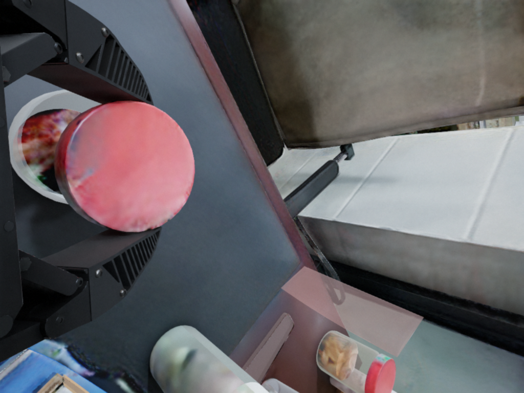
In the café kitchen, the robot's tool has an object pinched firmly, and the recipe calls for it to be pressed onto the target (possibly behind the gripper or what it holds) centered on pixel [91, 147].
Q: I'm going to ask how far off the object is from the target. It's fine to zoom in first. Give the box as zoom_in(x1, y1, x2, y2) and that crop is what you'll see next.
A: zoom_in(0, 0, 280, 280)
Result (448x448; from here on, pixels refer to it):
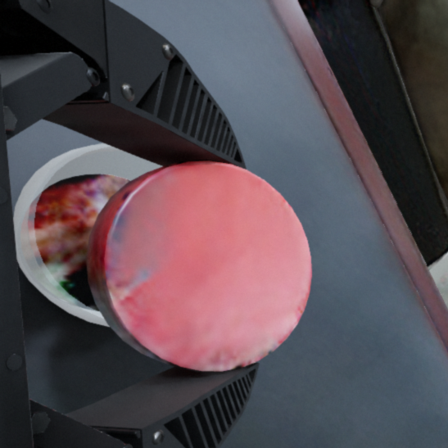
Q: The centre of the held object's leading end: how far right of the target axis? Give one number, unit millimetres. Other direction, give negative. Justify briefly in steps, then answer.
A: Leading end at (205, 268), target at (146, 235)
Gap along the axis ≈ 9.7 mm
Pushed straight on, it lands at (197, 268)
Its miss has a component of 49.0 px right
Scale that way ≈ 3.06 px/mm
Offset = 49.0 / 3.06 = 16.0 mm
So: 16.0
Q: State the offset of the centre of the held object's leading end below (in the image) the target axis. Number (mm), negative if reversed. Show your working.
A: Leading end at (205, 268), target at (146, 235)
Gap along the axis ≈ 9.7 mm
Pushed straight on, it lands at (197, 268)
Its miss has a component of 32.0 px down in the image
Scale that way ≈ 2.8 px/mm
Offset = 32.0 / 2.8 = 11.4 mm
So: 11.4
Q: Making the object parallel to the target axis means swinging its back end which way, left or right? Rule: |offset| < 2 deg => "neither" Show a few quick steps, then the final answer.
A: Leading end at (205, 268)
10 mm back along its center line: (218, 268)
If it were straight, that would be at (214, 268)
The difference has a component of 4.0 px right
At about 3.04 px/mm, that's 4.0 / 3.04 = 1.3 mm
Its back end leans asin(1.3 / 10) = 7° that way, so its leading end points left
So: Left
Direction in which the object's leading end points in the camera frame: [-0.76, -0.07, 0.65]
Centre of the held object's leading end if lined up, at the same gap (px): (152, 234)
